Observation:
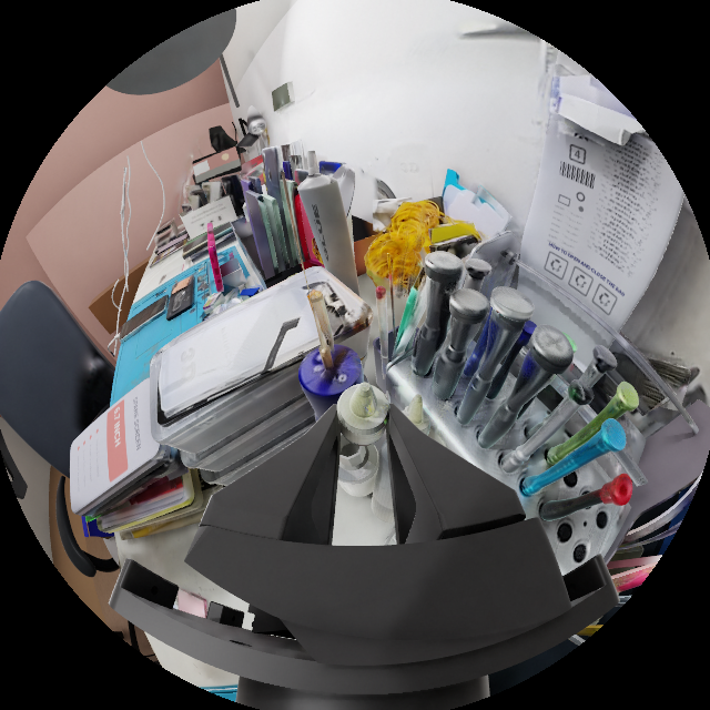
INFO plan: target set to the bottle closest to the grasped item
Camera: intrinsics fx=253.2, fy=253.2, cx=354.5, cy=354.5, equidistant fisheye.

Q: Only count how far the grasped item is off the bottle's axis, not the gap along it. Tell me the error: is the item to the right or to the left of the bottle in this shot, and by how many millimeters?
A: To the right, 10.9 millimeters

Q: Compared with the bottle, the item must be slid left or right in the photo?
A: Left

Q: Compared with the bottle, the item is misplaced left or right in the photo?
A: Right

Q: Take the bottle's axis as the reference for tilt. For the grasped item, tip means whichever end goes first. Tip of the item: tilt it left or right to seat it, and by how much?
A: Right by 4°

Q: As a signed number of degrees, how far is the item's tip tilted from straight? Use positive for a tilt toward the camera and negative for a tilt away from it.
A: -5°
